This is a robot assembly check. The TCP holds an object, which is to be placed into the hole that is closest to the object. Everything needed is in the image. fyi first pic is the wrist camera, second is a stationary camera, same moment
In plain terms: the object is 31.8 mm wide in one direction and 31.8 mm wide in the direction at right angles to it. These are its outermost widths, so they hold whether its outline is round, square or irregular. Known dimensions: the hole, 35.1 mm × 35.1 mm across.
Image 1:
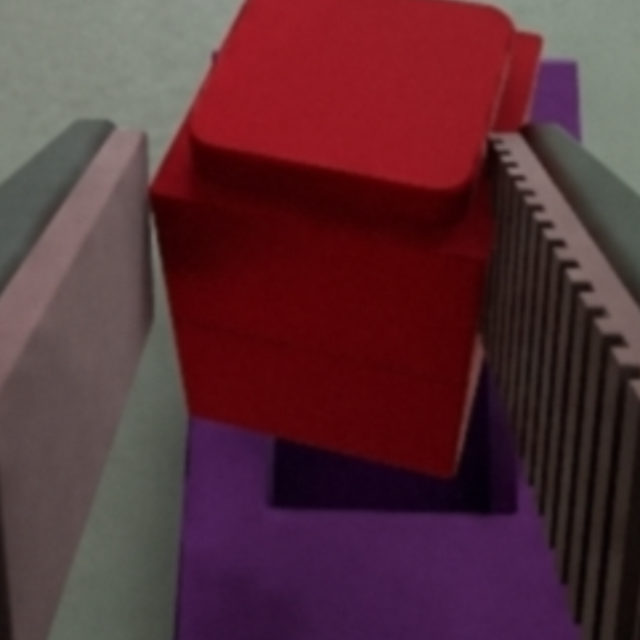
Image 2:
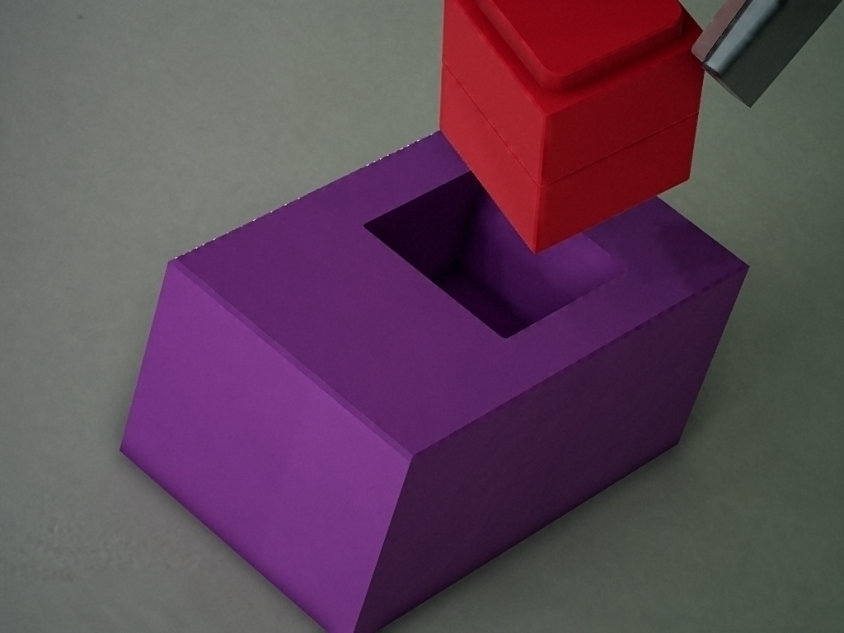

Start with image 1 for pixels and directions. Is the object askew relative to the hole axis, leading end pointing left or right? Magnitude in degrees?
1° right
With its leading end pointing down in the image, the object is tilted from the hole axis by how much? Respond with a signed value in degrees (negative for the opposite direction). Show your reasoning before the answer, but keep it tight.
Leading end at [352, 338]
30 mm back along its center line: [355, 168]
If it were straight, that would be at [361, 255]
The difference has a component of 93.8 px up in the image
At about 9.2 px/mm, that's 93.8 / 9.2 = 10.2 mm
Its top leans asin(10.2 / 30) = 20° that way, so its leading end points down in the image
=> 20
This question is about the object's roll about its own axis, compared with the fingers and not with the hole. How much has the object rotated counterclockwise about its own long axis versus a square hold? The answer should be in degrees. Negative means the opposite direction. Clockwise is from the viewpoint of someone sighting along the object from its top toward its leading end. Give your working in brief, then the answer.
Across its leading end, its midline runs from [229, 310] to [480, 366]
Square in the fingers, that would run from [222, 338] to [482, 337]
So it's rolled about 16° clockwise
=> -16
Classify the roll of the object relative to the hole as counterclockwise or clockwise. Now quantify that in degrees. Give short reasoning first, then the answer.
Across its leading end, its midline runs from [229, 310] to [480, 366]
Matched to the hole, that would run from [223, 336] to [482, 340]
So it's rolled about 14° clockwise
=> 14° clockwise
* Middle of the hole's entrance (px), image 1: [391, 387]
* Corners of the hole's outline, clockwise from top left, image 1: [274, 268], [510, 275], [517, 515], [264, 508]
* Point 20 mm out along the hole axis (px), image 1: [401, 351]
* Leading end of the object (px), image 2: [563, 152]
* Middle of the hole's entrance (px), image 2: [496, 247]
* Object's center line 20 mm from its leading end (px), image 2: [570, 81]
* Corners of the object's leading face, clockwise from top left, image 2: [437, 126], [591, 54], [691, 179], [534, 255]
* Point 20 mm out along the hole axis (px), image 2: [525, 161]
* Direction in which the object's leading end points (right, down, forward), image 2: [-0.02, 0.56, 0.83]
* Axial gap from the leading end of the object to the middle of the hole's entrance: 26.5 mm
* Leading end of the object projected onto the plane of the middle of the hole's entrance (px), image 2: [523, 267]
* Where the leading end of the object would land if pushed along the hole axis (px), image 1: [347, 388]
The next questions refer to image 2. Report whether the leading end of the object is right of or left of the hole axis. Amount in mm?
5.7 mm right
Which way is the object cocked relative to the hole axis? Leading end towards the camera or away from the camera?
Away
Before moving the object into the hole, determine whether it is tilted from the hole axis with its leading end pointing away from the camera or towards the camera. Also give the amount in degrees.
18° away
